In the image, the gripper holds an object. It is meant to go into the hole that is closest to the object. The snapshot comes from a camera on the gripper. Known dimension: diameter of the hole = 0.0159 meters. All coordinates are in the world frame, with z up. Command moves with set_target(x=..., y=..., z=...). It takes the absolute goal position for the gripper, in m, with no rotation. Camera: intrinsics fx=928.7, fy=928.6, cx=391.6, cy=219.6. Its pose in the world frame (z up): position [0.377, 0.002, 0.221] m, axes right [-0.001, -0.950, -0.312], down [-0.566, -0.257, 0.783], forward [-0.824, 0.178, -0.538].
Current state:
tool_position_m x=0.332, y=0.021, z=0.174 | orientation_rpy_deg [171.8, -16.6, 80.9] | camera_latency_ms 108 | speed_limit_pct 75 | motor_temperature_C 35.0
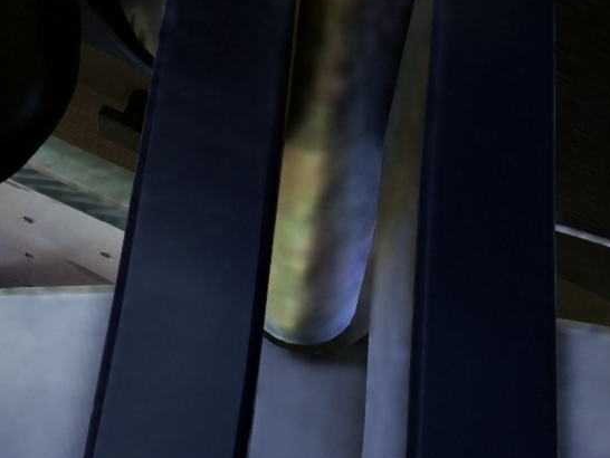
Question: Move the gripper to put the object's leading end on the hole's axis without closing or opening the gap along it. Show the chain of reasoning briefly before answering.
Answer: Now at x=0.332, y=0.021, z=0.174
Move by x=0.000, y=0.000, z=-0.004
x: 0.332 + 0.000 = 0.332
y: 0.021 + 0.000 = 0.021
z: 0.174 - 0.004 = 0.170
=> set_target(x=0.332, y=0.021, z=0.170)
